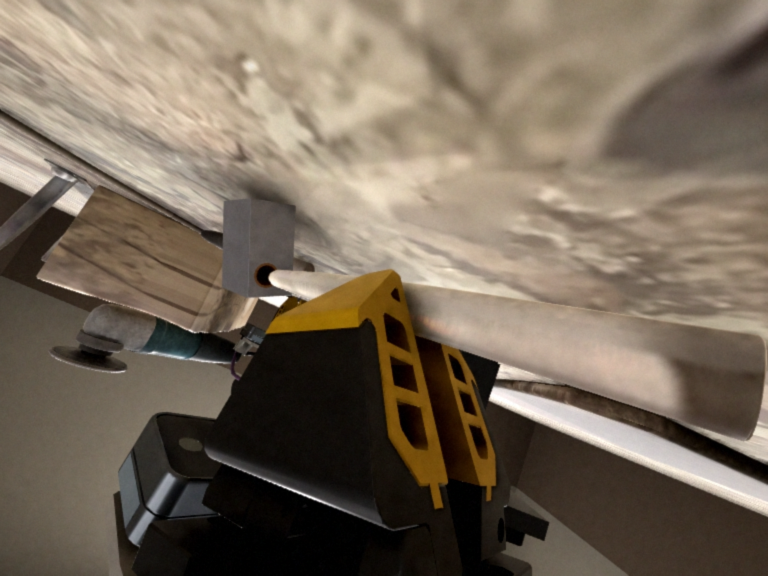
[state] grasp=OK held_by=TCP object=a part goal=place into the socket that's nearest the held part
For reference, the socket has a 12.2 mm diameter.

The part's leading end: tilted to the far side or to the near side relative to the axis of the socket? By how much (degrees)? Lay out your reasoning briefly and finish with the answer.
If it were straight, the part would be seen about 27° from end-on
It's seen about 28° from end-on
Its rear end leans 28 - 27 = 1° to the far side, so its leading end points to the near side
So: 1° to the near side
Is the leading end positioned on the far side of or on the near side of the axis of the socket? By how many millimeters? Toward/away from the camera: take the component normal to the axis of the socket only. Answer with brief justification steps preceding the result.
Leading end at (273, 277), socket at (266, 275)
Gap along the axis ≈ 17.2 mm
Pushed straight in, it lands at (260, 273)
Its miss has a component of 6.7 px to the near side
Scale that way ≈ 1.63 px/mm
Offset = 6.7 / 1.63 = 4.1 mm
So: 4.1 mm to the near side
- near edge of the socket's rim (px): (256, 272)
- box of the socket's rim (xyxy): [256, 265, 276, 285]
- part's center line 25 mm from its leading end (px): (298, 282)
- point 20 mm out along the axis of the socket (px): (282, 279)
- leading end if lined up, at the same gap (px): (280, 279)
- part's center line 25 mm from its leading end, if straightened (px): (296, 283)
